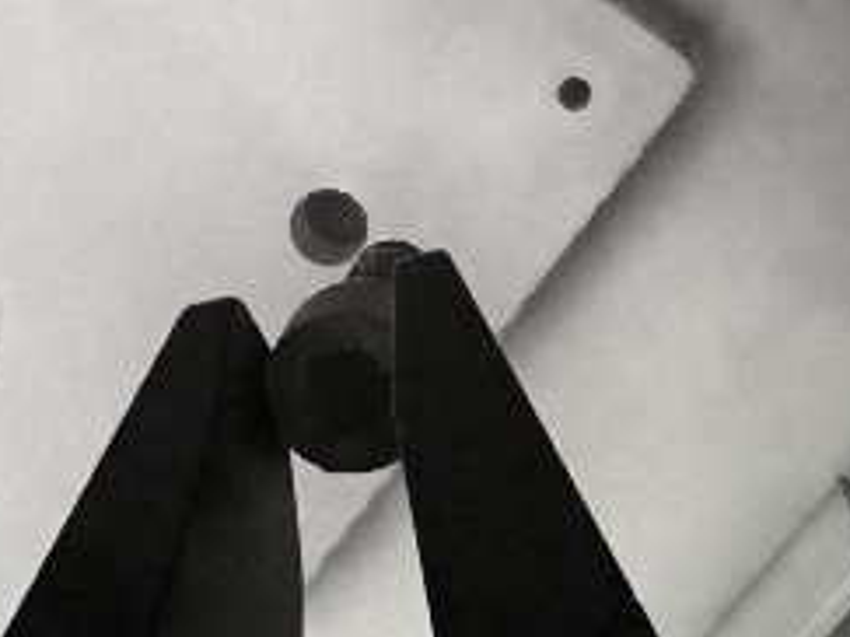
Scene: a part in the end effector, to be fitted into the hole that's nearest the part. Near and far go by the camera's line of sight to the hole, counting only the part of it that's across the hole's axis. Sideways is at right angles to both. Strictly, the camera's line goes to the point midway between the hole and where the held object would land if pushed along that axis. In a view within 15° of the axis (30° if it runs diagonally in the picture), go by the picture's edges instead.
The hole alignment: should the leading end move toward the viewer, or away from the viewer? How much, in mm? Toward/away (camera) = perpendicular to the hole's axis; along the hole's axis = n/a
8.1 mm away
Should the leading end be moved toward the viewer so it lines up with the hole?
No
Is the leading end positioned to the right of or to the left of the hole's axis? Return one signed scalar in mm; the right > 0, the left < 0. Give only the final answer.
8.4
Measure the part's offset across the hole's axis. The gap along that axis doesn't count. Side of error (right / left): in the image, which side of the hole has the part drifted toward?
Right
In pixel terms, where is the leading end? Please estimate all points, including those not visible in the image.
(393, 281)
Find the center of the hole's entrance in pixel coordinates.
(329, 227)
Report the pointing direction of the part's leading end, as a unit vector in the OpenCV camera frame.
[0.08, -0.18, 0.98]
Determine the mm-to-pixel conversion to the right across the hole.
8.8
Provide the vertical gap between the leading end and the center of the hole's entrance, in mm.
31.3
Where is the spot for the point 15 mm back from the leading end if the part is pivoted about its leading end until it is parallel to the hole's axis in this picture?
(371, 332)
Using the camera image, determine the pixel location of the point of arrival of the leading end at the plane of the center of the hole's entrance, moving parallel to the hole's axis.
(427, 203)
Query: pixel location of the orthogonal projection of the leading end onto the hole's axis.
(273, 310)
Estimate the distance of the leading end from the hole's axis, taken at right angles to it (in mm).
11.7
